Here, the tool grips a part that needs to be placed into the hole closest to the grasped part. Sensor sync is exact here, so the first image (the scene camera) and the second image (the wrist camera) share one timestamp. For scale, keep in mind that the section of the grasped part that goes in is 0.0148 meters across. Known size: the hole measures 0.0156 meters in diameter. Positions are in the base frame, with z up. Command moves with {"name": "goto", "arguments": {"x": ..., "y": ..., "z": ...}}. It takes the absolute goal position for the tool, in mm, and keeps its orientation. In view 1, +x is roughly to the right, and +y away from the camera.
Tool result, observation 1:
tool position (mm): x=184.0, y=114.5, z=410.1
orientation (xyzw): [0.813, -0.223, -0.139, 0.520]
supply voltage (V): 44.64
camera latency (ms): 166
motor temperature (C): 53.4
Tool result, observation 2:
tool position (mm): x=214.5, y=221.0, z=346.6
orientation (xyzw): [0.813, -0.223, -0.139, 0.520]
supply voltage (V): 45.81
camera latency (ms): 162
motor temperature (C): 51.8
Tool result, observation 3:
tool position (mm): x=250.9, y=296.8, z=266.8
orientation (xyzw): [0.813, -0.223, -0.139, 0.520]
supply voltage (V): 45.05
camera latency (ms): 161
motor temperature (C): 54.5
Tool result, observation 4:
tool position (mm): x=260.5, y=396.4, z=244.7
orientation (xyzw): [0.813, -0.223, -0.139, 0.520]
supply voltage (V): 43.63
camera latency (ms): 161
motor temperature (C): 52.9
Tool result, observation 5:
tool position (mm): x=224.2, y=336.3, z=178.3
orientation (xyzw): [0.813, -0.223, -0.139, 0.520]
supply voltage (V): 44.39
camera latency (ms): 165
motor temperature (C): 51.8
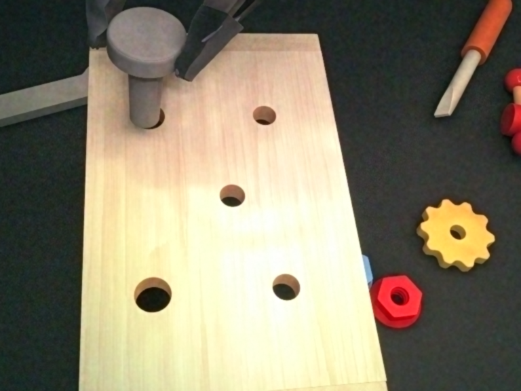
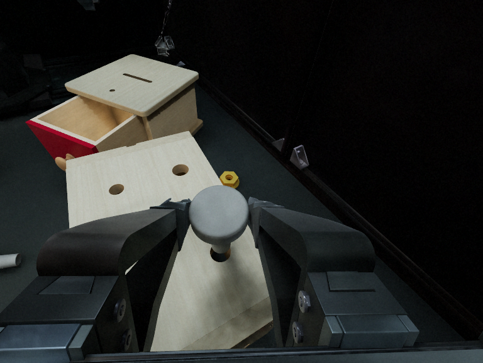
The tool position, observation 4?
x=260.5, y=396.4, z=244.7
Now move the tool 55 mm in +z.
{"name": "goto", "arguments": {"x": 224.2, "y": 336.3, "z": 233.3}}
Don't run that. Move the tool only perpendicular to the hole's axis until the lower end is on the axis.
{"name": "goto", "arguments": {"x": 226.5, "y": 339.8, "z": 178.3}}
